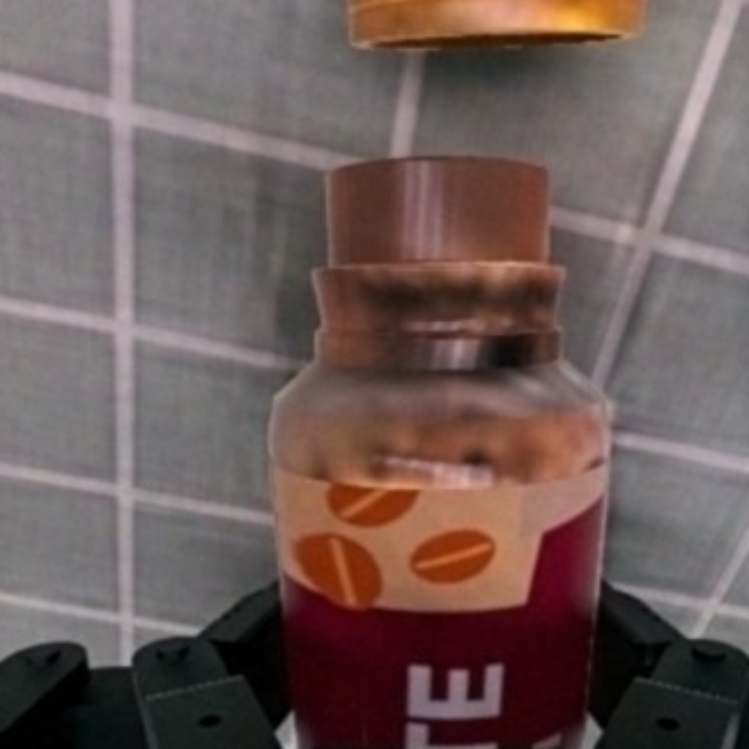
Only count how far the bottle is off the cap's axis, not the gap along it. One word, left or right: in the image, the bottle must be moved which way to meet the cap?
right
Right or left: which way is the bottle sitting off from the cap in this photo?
left
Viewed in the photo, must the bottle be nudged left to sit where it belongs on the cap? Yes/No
No
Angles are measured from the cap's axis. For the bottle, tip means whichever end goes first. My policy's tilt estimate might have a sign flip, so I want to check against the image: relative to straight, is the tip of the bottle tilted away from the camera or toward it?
The tip is tilted away from the camera.
